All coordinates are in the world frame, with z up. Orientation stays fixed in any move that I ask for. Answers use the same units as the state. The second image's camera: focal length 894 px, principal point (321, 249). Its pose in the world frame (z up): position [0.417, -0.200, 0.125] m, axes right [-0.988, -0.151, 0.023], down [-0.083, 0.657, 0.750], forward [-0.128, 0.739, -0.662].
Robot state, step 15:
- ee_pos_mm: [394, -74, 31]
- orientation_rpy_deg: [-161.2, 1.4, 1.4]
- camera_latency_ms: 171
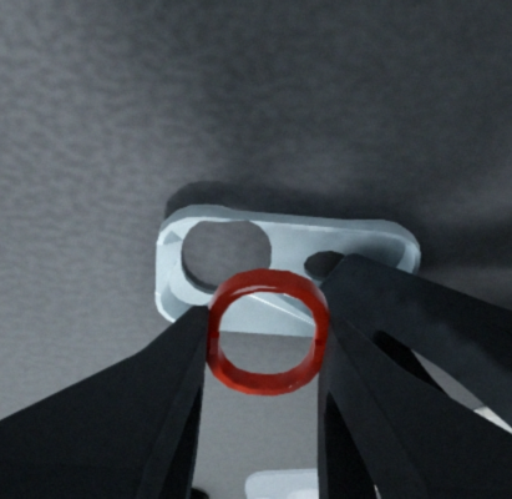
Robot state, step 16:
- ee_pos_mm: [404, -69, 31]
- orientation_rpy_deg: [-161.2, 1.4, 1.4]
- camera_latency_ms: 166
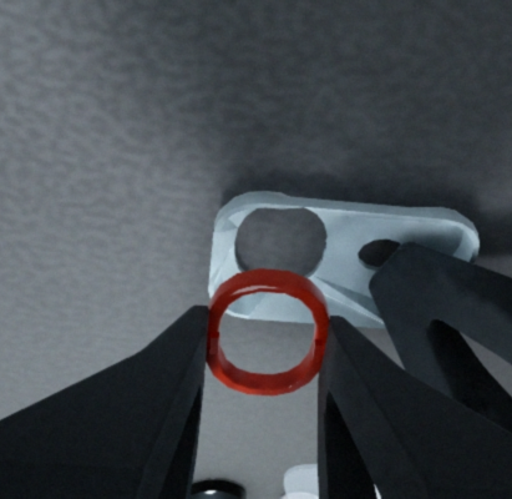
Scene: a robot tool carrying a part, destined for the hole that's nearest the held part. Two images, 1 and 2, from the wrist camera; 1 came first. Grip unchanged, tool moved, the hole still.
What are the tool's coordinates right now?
[404, -69, 31]

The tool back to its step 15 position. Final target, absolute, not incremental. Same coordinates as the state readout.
[394, -74, 31]
